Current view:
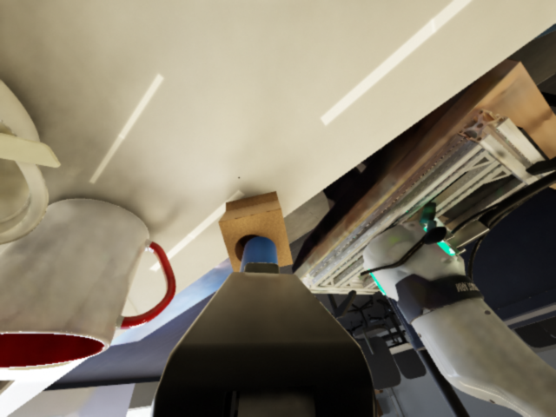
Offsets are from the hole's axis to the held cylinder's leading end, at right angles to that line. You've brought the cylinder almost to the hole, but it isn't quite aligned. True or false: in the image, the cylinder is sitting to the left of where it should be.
False
